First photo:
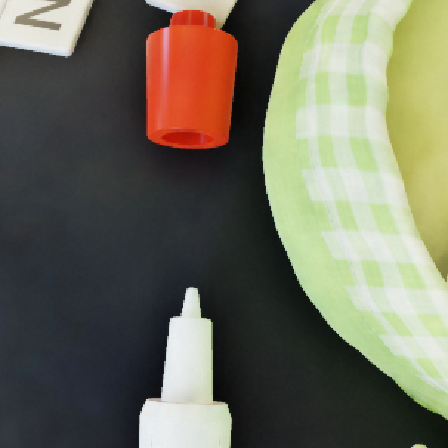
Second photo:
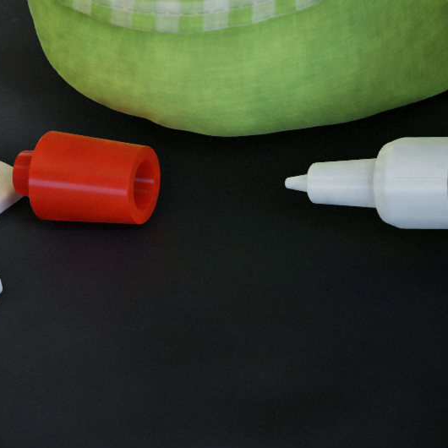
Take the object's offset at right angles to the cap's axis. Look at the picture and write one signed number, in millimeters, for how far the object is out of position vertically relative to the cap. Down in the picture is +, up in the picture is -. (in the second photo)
-3 mm
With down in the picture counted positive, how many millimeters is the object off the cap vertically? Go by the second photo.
-3 mm
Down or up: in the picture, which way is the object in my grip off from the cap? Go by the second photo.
up
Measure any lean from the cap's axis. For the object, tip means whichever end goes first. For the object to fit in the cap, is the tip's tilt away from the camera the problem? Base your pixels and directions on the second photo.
Yes
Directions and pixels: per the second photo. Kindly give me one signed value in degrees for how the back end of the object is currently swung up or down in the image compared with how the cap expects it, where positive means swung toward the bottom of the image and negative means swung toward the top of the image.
-5°
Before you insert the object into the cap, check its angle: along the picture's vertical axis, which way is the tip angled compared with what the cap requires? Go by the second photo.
Down
